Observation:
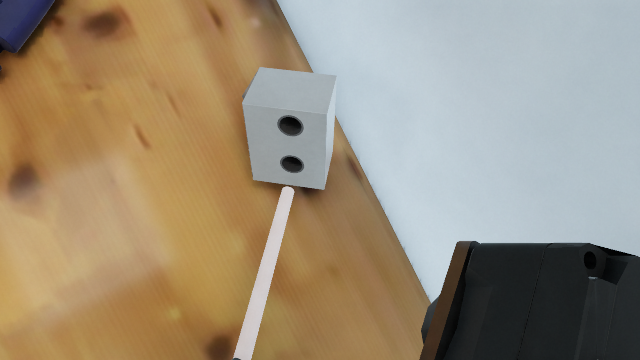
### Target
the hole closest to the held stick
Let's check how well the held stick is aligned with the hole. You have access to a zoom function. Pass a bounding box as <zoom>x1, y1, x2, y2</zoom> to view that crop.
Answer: <zoom>240, 130, 340, 230</zoom>
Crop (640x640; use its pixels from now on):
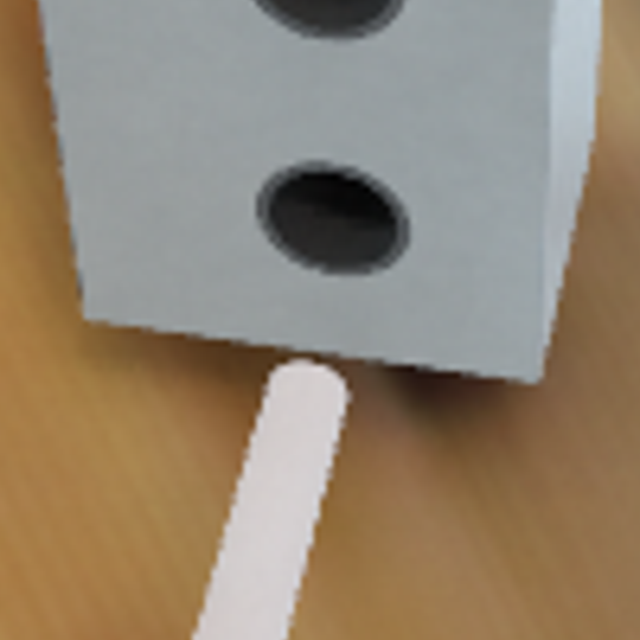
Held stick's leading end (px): (309, 387)
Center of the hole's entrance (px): (333, 220)
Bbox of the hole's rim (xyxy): [268, 171, 398, 267]
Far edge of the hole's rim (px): (320, 263)
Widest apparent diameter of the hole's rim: 133 px
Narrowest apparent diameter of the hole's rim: 91 px
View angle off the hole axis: 46.5°
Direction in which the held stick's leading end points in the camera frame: [0.14, -0.68, 0.72]

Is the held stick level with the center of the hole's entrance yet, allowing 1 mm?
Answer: No
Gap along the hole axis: 27.6 mm
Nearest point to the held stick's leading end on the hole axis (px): (269, 428)
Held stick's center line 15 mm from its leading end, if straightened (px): (271, 515)
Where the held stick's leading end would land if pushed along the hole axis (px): (371, 178)

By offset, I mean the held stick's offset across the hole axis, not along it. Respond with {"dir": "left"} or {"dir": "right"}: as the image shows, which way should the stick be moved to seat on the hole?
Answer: {"dir": "left"}

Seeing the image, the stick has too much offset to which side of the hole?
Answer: The right

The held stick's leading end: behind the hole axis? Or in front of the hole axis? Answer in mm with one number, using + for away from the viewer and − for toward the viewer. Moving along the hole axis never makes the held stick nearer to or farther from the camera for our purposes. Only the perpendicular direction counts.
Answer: -7.2

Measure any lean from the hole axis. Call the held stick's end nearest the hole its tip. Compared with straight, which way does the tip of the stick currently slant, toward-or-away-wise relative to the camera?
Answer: Away from the camera

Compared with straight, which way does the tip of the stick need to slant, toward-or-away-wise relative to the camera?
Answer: Toward the camera
